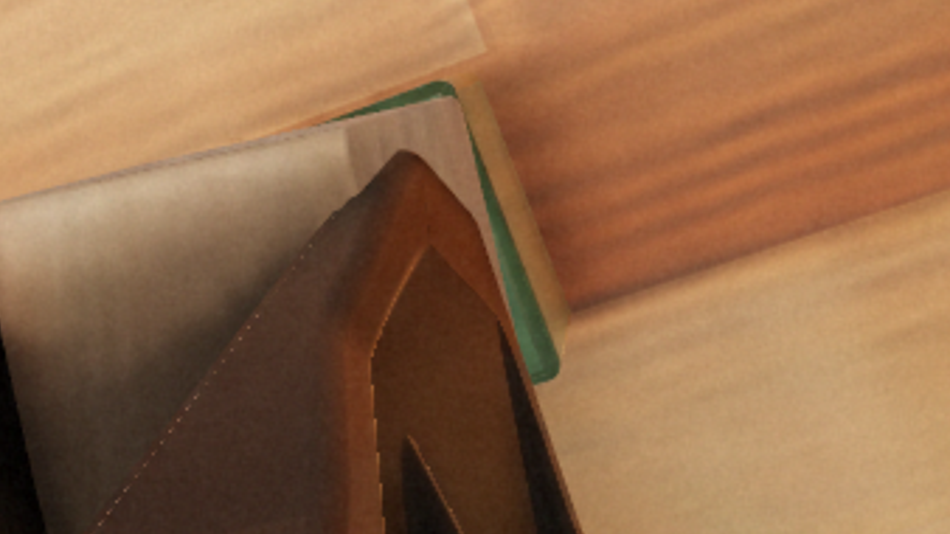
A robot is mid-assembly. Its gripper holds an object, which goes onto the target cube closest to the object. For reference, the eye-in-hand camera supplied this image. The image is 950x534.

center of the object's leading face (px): x=335, y=296
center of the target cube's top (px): x=362, y=275
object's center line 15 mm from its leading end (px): x=271, y=333
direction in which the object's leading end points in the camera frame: [0.42, -0.04, 0.91]
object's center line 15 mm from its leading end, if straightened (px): x=301, y=330
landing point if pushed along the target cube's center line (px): x=360, y=271
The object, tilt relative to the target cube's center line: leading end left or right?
right
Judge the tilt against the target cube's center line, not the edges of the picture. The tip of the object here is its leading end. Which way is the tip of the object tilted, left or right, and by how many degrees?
Right, 9 degrees
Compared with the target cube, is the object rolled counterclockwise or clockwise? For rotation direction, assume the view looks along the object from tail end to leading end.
clockwise
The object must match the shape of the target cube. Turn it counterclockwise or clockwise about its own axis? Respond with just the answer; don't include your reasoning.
counterclockwise
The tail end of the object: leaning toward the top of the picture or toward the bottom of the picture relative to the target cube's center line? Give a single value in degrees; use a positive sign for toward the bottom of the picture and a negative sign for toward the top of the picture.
2
